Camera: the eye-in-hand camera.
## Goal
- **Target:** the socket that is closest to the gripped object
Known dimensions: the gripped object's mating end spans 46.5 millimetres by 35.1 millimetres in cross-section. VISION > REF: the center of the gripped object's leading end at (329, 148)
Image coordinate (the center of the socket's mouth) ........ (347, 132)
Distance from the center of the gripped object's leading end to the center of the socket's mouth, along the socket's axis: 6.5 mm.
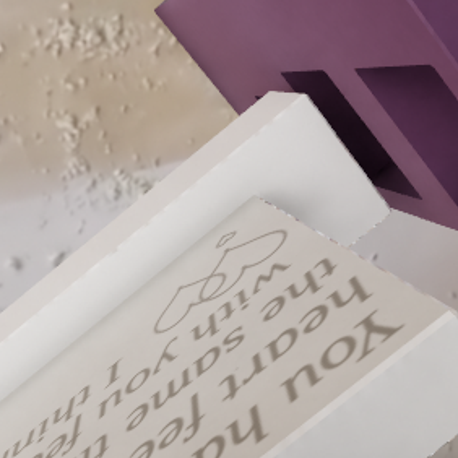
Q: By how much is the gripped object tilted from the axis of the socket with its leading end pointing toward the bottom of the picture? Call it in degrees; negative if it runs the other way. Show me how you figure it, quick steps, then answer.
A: Leading end at (329, 148)
50 mm back along its center line: (207, 247)
If it were straight, that would be at (211, 251)
The difference has a component of 5.3 px toward the top of the picture
At about 3.1 px/mm, that's 5.3 / 3.1 = 1.7 mm
Its tail end leans asin(1.7 / 50) = 2° that way, so its leading end points toward the bottom of the picture
=> 2
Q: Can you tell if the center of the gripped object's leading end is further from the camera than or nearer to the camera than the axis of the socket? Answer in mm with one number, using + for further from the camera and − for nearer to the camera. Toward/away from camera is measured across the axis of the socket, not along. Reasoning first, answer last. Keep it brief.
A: Leading end at (329, 148), socket at (347, 132)
Gap along the axis ≈ 6.5 mm
Pushed straight in, it lands at (345, 134)
Its miss has a component of 2.9 px further from the camera
Scale that way ≈ 0.85 px/mm
Offset = 2.9 / 0.85 = 3.4 mm
=> 3.4
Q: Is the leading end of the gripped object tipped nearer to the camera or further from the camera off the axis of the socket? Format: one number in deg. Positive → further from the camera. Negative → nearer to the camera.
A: -1
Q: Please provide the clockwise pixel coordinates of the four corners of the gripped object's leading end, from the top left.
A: (270, 89), (306, 92), (394, 212), (349, 194)
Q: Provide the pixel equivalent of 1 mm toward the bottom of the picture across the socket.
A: 3.2
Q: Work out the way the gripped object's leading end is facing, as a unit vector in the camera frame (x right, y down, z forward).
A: [0.77, -0.63, -0.07]
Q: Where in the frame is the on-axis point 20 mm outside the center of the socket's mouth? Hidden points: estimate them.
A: (299, 175)
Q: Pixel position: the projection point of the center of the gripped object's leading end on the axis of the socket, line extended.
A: (331, 146)
